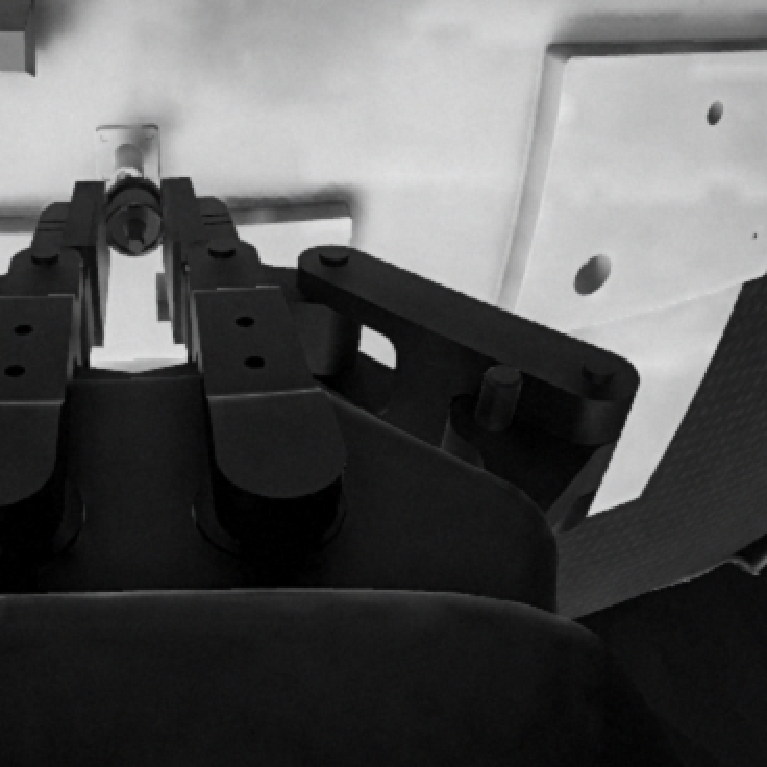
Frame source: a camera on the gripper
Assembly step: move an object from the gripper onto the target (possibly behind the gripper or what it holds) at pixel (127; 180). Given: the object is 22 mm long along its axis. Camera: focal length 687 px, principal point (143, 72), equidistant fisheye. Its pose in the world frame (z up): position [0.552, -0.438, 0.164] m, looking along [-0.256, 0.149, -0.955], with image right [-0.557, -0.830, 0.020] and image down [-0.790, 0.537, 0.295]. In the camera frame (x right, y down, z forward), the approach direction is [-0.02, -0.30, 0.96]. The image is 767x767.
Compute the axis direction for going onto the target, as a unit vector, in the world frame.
[0.00, 0.00, -1.00]
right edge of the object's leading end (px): (164, 203)
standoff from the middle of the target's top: 17 mm
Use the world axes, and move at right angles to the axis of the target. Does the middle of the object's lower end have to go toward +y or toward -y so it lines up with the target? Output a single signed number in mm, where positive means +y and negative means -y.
2
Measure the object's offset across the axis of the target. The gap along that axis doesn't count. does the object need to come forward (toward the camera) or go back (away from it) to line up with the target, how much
back, 2 mm
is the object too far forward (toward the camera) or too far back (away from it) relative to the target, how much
too far forward, 2 mm
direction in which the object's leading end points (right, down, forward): [-0.02, -0.22, 0.97]
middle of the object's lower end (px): (134, 204)
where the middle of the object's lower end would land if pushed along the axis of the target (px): (133, 173)
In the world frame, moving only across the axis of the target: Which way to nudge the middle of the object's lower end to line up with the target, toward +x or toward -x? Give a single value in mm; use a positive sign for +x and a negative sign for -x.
-1
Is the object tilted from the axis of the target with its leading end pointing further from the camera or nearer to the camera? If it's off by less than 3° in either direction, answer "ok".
further
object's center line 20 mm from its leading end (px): (135, 241)
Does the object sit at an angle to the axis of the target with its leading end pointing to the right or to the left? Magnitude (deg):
0°
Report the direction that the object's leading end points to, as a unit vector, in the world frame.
[-0.06, 0.04, -1.00]
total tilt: 4°
